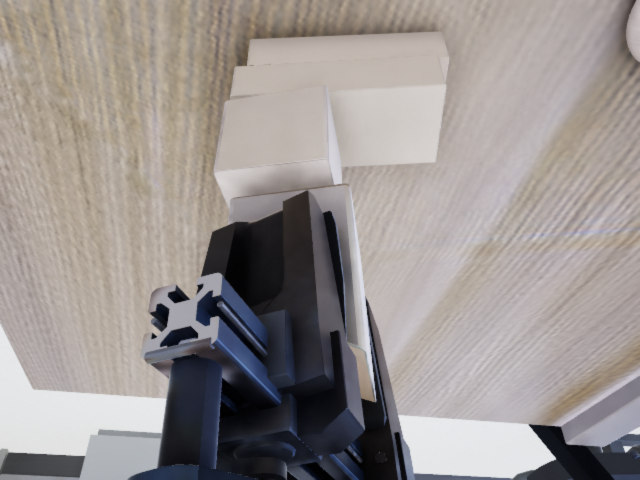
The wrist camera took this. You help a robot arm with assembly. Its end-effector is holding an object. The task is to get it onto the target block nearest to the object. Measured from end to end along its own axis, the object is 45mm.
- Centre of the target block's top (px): (283, 206)
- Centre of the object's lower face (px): (298, 229)
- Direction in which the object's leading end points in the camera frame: [-0.03, -0.76, 0.64]
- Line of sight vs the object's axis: 49 degrees
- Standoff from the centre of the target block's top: 5 mm
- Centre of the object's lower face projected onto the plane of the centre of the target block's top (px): (298, 215)
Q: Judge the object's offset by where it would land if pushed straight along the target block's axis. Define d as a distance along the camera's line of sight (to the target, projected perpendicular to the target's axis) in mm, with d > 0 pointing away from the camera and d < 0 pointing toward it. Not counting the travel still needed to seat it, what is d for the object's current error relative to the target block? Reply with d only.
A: 3
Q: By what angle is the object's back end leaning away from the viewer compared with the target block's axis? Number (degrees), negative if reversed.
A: -1
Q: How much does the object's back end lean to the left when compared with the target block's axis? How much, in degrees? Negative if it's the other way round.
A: -1
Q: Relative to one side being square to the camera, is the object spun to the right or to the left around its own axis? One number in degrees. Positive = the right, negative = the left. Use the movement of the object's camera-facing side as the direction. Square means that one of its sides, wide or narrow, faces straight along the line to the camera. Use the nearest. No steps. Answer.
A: -10
